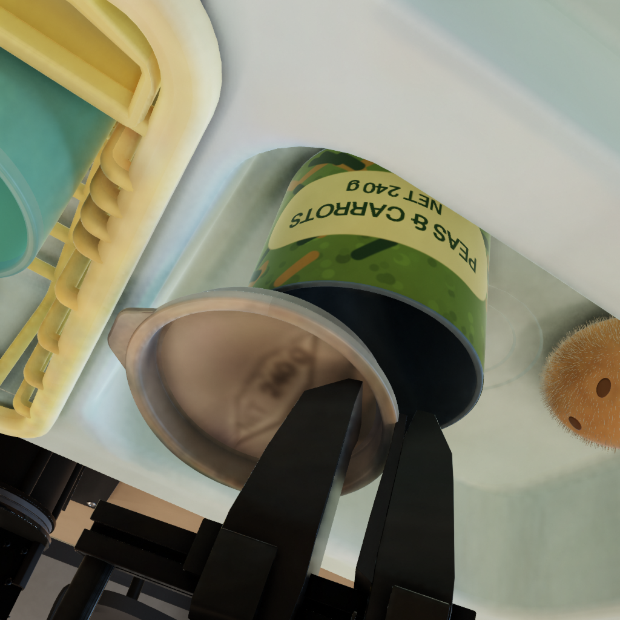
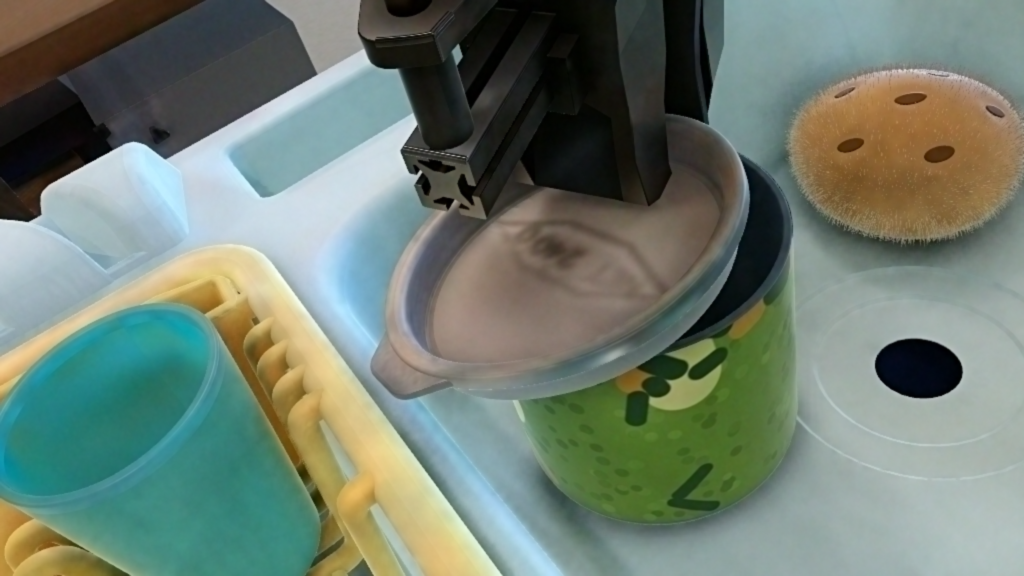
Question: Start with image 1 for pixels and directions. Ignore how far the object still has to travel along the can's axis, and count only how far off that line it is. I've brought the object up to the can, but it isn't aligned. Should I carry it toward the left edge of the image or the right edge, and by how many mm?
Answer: The right edge, 18.7 mm

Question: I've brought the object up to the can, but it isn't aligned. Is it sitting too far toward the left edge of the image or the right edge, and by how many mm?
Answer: The left edge, 18.7 mm

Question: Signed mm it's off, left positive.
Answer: 18.7 mm

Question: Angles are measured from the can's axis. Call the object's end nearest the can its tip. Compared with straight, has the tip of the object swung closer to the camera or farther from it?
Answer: farther
